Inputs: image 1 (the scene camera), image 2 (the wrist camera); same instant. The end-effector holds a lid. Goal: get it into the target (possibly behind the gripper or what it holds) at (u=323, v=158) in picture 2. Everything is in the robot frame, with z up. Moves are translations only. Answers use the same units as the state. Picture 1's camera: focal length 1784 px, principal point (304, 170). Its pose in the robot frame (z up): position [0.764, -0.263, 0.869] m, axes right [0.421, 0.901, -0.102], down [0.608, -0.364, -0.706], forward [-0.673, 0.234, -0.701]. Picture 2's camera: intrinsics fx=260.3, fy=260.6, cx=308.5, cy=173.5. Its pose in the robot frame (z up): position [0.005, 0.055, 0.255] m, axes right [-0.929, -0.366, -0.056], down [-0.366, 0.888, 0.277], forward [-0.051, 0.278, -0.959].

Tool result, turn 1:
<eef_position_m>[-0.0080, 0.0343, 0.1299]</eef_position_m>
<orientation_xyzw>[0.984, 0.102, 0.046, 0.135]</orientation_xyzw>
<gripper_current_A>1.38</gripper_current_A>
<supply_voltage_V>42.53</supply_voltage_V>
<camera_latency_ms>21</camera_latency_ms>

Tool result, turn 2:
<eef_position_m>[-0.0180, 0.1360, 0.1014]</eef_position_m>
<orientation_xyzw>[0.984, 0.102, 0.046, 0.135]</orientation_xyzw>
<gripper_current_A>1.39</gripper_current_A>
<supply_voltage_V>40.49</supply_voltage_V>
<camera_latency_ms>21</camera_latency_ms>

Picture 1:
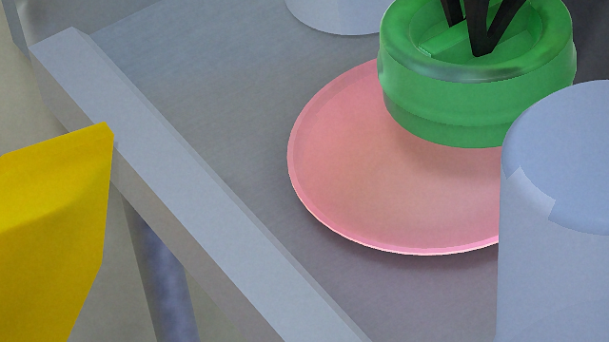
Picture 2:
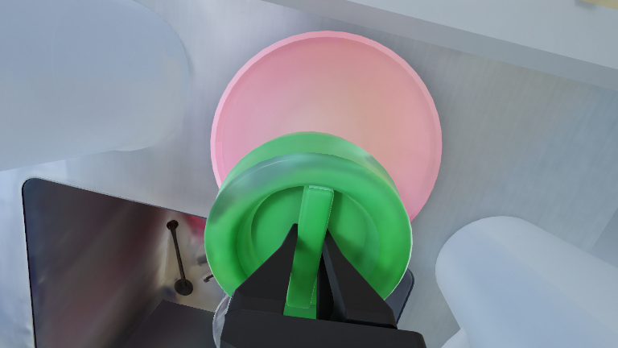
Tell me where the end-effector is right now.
[-0.0180, 0.1360, 0.1014]

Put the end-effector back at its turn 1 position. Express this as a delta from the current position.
[0.0100, -0.1017, 0.0285]

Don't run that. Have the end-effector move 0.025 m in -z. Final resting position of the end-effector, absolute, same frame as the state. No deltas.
[-0.0180, 0.1360, 0.0764]
